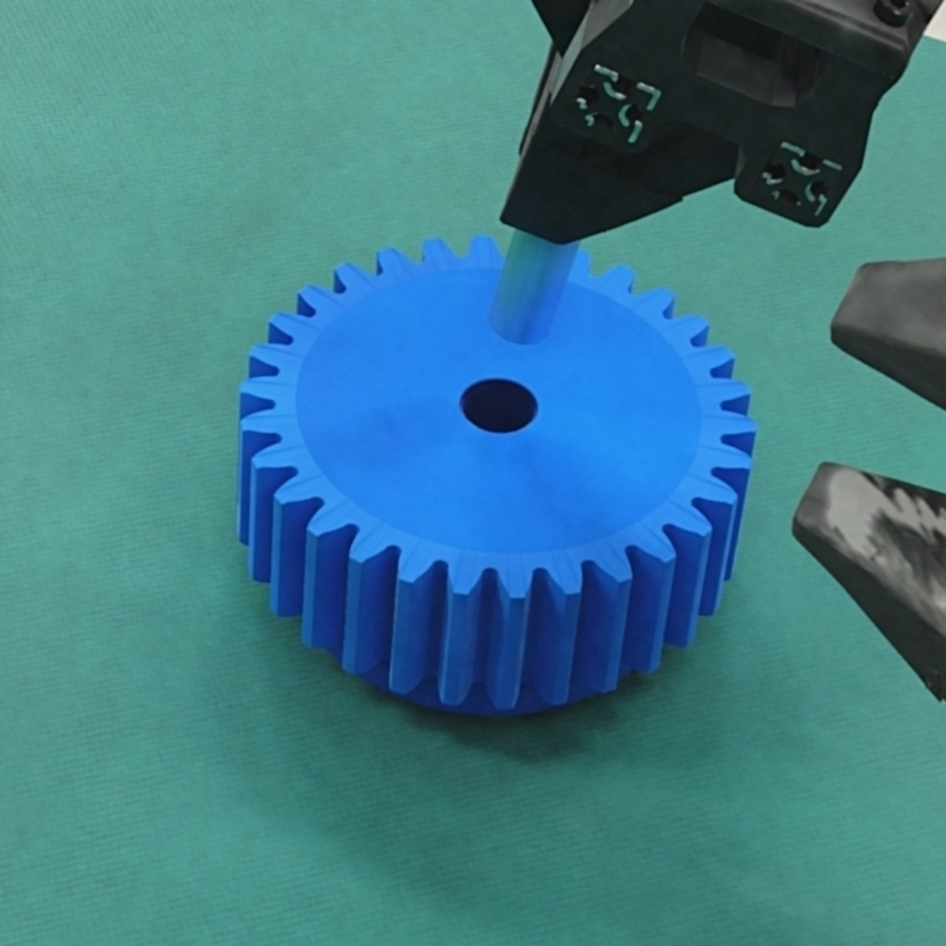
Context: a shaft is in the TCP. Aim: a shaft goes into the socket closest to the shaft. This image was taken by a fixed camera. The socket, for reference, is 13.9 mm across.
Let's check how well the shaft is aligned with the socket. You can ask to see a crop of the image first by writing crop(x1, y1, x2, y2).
crop(400, 140, 730, 470)
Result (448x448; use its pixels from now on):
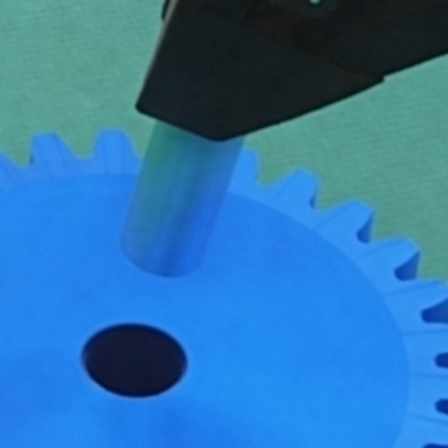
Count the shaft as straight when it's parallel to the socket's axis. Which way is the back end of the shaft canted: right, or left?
It's canted right.
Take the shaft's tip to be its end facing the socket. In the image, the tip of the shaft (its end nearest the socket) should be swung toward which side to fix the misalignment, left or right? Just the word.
right
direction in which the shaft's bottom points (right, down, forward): [-0.22, 0.67, 0.71]
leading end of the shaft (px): [161, 247]
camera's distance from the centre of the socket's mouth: 64.3 cm
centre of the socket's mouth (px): [134, 359]
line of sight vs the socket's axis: 46°
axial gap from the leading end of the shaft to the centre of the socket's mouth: 18.6 mm
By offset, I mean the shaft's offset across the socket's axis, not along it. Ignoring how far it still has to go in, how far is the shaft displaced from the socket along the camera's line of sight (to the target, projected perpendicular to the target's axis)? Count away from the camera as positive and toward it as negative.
+3.2 mm
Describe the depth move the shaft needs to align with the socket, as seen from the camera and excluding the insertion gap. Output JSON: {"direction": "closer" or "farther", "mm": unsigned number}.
{"direction": "closer", "mm": 3.2}
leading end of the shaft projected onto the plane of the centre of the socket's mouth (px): [151, 345]
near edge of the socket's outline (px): [130, 394]
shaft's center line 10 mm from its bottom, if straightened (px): [167, 192]
